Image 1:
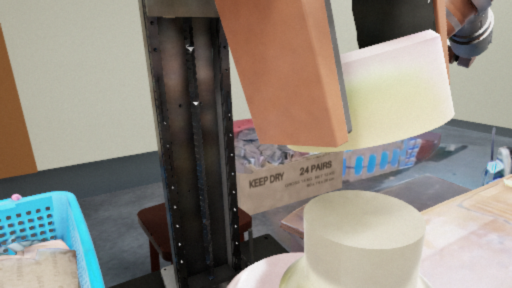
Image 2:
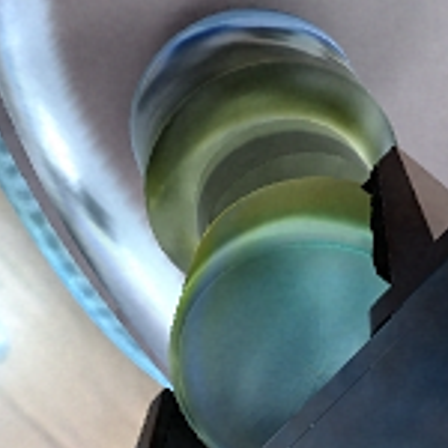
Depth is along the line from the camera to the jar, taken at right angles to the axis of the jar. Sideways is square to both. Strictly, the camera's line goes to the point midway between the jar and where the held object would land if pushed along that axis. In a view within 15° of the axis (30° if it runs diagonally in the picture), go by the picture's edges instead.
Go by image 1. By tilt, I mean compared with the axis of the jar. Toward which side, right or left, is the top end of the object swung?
left
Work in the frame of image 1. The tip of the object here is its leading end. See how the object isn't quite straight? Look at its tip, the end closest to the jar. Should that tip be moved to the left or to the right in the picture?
Left
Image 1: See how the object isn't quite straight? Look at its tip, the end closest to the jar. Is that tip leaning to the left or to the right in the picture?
Right
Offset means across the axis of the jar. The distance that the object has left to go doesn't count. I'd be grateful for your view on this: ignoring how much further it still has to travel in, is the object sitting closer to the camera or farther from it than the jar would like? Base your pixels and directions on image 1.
farther
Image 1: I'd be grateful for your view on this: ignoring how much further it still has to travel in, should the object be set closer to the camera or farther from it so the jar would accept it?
closer
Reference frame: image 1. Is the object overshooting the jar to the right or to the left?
left
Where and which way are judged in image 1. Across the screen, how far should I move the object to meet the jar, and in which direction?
1.7 mm to the right
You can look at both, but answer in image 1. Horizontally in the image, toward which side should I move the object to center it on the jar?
The right.
